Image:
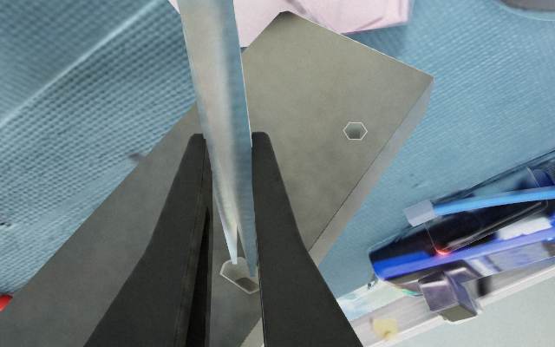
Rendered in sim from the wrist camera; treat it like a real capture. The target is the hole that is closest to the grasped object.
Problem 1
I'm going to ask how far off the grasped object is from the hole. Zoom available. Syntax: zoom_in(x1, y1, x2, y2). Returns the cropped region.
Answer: zoom_in(200, 200, 300, 300)
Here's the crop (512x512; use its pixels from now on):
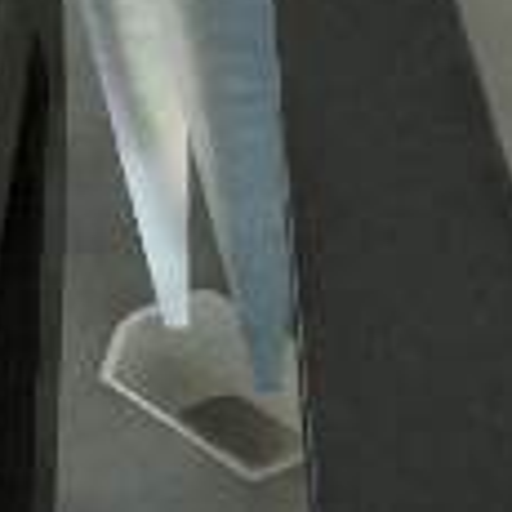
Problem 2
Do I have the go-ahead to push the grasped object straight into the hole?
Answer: No. Tilt the grasped object's tail end 2° left and 5° away from the camera, pivoting on its leading end. Then push it straight in.
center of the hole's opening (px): (232,384)
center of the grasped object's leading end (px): (223,351)
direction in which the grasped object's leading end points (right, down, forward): [0.00, 0.46, 0.89]
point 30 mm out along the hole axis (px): (179,175)
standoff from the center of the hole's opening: 5.5 mm
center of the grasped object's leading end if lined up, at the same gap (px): (223,350)
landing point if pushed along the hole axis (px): (232,386)
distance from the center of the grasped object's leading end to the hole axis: 0.1 mm
